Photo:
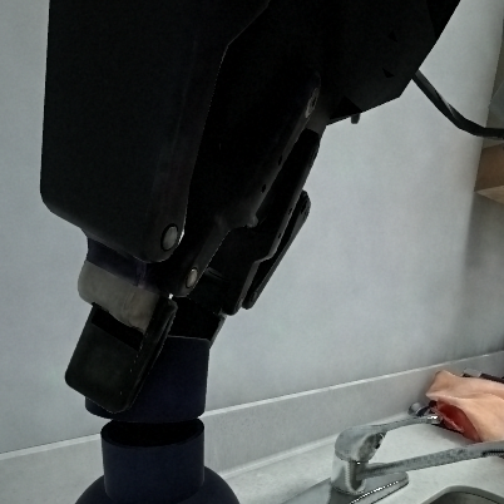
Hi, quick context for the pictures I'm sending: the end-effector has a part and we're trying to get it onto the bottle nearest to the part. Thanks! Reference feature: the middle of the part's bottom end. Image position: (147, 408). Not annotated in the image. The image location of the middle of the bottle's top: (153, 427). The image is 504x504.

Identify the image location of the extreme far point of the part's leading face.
(146, 397)

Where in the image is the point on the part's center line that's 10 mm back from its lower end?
(148, 382)

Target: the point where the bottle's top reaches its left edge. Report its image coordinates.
(100, 430)

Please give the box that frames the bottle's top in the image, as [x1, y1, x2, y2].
[100, 410, 204, 449]

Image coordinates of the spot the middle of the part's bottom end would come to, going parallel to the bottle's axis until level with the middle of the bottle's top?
(147, 423)

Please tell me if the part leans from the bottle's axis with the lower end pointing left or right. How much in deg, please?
5 deg left

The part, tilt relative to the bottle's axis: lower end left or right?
left

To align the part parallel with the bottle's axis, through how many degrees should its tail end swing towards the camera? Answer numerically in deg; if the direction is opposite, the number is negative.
6

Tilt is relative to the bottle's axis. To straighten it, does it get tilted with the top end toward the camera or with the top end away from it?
Top toward

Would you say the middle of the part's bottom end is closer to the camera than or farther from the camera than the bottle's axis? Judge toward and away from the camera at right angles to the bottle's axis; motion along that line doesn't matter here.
farther

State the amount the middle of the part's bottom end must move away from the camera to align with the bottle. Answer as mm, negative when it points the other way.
-4.2

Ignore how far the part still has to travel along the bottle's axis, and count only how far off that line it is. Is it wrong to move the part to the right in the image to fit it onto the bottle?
No
